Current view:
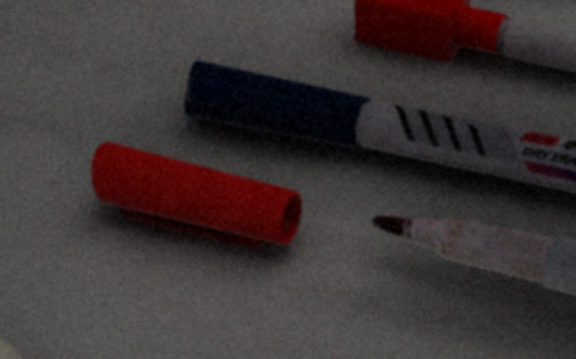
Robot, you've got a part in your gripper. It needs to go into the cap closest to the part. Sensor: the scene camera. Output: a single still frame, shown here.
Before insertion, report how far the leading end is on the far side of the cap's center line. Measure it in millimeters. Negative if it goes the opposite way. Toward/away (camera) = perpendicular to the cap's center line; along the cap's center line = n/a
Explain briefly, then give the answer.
Leading end at (372, 220), cap at (291, 218)
Gap along the axis ≈ 17.1 mm
Pushed straight in, it lands at (291, 199)
Its miss has a component of 4.4 px to the near side
Scale that way ≈ 1.8 px/mm
Offset = 4.4 / 1.8 = 2.4 mm
Final answer: -2.4
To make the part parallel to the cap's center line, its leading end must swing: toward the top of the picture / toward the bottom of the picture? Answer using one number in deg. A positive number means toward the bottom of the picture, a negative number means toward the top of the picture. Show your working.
Leading end at (372, 220)
30 mm back along its center line: (520, 254)
If it were straight, that would be at (520, 256)
The difference has a component of 2.3 px toward the top of the picture
At about 5.35 px/mm, that's 2.3 / 5.35 = 0.4 mm
Its back end leans asin(0.4 / 30) = 1° that way, so its leading end points toward the bottom of the picture
Final answer: -1
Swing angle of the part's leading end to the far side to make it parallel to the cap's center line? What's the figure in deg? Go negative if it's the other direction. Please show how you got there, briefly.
If it were straight, the part would be seen about 72° from end-on
It's seen about 70° from end-on
Its back end leans 72 - 70 = 2° to the near side, so its leading end points to the far side
Final answer: -2
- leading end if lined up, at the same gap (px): (372, 238)
